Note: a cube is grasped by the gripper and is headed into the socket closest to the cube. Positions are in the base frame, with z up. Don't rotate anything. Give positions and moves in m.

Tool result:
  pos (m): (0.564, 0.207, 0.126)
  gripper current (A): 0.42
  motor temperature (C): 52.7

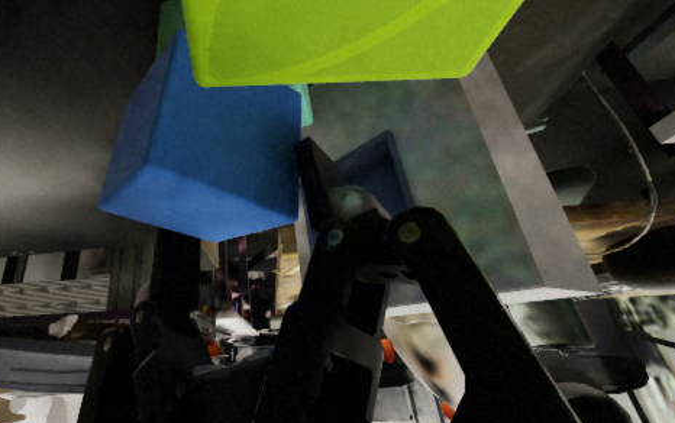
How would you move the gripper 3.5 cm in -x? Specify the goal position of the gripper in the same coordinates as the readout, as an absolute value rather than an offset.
(0.529, 0.207, 0.126)
